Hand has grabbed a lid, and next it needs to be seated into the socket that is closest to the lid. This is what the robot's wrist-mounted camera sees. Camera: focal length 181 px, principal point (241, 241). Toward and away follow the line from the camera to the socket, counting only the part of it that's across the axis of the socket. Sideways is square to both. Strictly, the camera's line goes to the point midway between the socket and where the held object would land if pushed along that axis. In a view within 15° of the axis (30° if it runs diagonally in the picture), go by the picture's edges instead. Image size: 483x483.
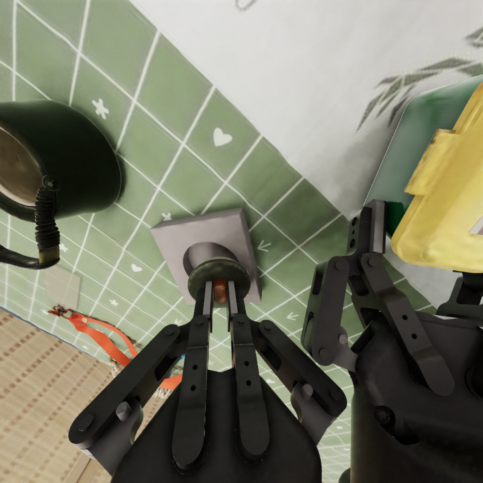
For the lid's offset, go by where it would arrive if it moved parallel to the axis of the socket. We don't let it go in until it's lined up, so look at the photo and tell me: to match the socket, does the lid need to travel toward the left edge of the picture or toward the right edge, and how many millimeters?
Toward the left edge, 11.4 mm
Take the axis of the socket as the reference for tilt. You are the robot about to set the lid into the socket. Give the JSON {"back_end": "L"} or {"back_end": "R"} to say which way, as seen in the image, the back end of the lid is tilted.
{"back_end": "R"}
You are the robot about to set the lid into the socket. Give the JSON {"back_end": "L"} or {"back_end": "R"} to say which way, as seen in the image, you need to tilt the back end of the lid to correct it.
{"back_end": "L"}
